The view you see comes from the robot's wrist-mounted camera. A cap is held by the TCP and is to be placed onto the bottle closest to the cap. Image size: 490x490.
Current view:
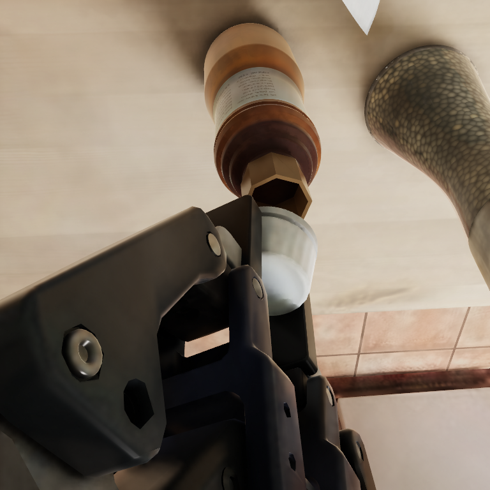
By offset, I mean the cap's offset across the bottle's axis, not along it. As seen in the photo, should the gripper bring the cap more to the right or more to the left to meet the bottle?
It should bring it more to the right.

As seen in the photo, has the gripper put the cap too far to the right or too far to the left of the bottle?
It has put it too far to the left.

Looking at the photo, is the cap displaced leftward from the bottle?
Yes

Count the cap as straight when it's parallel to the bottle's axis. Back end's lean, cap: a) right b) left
b

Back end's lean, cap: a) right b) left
b

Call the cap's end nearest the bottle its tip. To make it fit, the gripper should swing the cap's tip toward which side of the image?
Left
